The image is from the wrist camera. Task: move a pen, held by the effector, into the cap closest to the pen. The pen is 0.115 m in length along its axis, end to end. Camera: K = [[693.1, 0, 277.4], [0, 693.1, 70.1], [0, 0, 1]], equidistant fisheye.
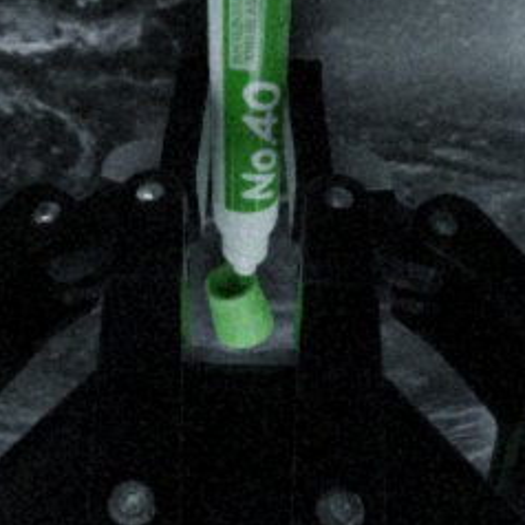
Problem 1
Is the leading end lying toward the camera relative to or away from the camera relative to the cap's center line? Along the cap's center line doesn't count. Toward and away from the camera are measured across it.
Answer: toward

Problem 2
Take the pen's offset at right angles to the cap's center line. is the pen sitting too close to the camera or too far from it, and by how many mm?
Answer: too close to the camera, 9.5 mm

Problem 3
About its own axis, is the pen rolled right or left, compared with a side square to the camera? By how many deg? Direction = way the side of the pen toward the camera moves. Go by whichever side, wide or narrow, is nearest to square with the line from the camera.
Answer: Unclear from this view: probably between 23° left and 7° right. I'd look again from closer, or from another side.

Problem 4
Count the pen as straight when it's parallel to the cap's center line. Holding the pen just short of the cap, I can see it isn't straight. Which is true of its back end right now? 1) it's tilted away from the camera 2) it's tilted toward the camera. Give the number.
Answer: 2

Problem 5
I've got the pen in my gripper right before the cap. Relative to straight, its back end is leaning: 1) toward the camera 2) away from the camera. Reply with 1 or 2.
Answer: 1

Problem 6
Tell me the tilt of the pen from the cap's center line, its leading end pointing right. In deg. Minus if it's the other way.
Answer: -11

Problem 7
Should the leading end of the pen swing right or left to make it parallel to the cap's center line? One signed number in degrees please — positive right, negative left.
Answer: 11
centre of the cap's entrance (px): [230, 280]
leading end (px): [244, 281]
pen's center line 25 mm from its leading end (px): [245, 218]
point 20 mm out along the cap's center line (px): [215, 234]
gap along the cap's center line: 8.3 mm
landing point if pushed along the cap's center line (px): [249, 299]
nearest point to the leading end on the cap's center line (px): [224, 262]
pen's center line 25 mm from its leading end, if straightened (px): [226, 218]
